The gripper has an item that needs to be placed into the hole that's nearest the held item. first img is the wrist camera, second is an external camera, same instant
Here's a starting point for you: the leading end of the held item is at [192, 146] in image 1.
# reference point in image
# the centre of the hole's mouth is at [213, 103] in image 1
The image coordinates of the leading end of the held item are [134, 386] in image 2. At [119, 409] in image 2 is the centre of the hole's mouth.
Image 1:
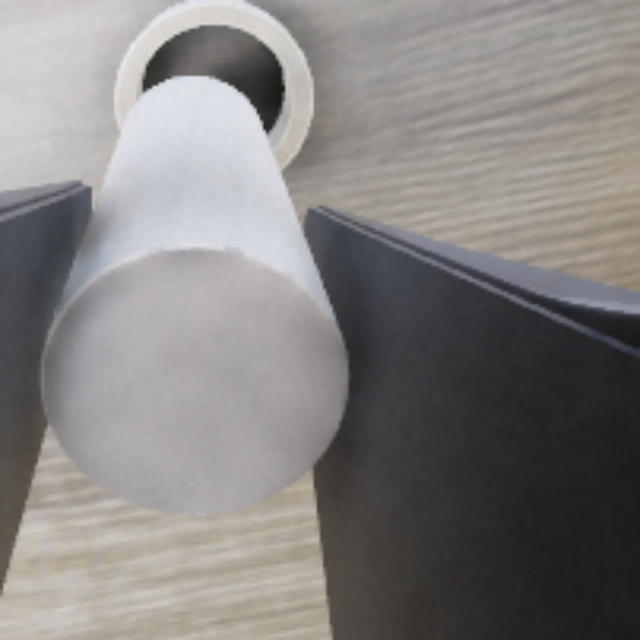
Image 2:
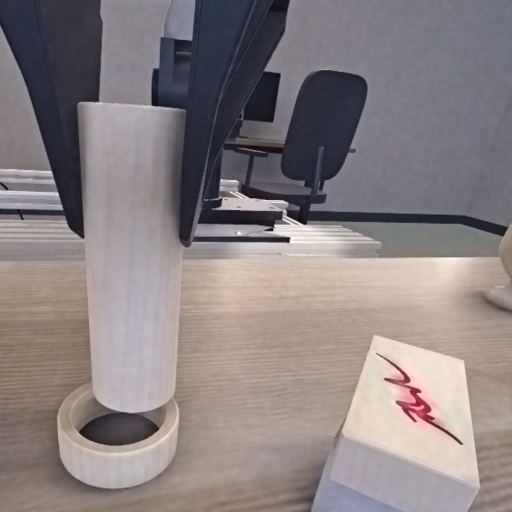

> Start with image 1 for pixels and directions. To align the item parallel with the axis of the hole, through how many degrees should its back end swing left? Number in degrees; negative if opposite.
1

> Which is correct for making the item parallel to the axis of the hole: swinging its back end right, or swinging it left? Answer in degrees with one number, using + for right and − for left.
-1

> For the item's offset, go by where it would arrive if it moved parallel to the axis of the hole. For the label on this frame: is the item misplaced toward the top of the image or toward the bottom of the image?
Bottom

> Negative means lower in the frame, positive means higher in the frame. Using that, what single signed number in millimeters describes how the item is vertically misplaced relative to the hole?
-8 mm

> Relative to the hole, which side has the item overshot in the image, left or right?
Left

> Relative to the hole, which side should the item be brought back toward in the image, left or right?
Right

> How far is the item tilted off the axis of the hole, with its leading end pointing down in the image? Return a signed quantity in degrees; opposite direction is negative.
-1
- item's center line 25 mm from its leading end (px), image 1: [192, 183]
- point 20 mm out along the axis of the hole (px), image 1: [214, 123]
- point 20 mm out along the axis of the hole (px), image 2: [120, 362]
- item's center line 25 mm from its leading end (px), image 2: [134, 325]
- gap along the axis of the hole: 0.004 m
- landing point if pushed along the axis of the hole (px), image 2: [134, 395]
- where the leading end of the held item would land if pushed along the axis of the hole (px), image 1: [193, 141]
